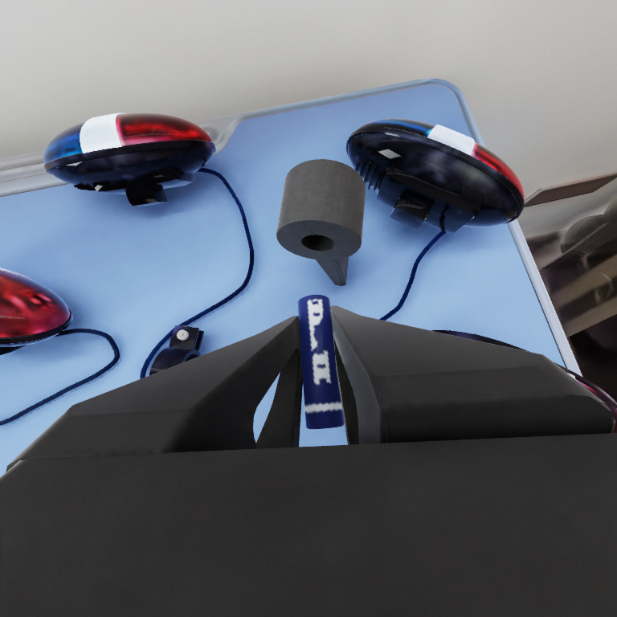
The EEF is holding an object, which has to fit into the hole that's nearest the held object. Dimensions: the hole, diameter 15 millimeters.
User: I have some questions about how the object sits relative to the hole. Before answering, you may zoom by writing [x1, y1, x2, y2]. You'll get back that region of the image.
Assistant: [150, 190, 440, 480]
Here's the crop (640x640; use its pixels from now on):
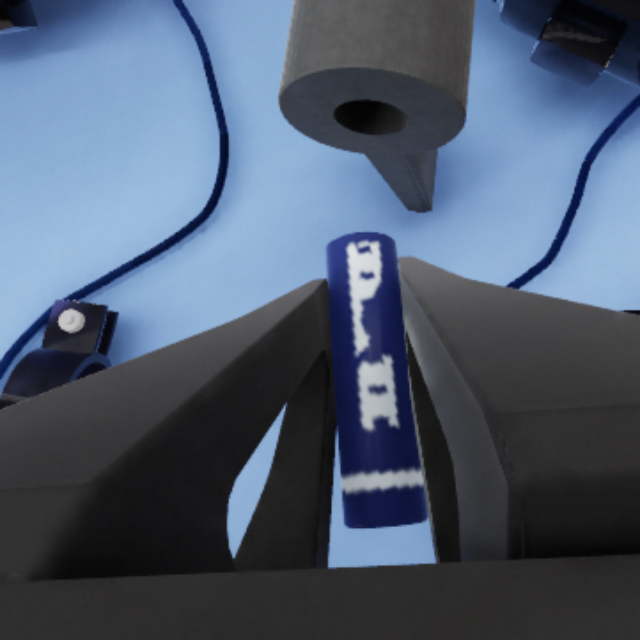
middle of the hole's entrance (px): [370, 118]
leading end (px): [359, 241]
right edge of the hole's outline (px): [407, 122]
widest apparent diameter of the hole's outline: 75 px
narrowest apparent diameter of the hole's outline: 34 px
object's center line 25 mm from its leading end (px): [372, 369]
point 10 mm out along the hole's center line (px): [365, 164]
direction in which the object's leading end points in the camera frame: [-0.08, -0.93, 0.37]
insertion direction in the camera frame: [0.12, -0.97, 0.20]
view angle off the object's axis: 66°
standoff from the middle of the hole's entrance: 25.5 mm
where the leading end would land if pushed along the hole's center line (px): [374, 120]
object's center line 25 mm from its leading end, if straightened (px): [344, 370]
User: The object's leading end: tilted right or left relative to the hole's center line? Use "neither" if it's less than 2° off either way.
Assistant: left
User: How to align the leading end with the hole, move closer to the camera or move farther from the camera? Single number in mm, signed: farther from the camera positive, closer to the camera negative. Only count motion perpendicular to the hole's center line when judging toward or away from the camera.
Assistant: -0.8
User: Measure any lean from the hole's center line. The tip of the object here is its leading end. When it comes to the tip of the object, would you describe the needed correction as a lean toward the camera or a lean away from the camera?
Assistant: Toward
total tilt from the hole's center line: 15°
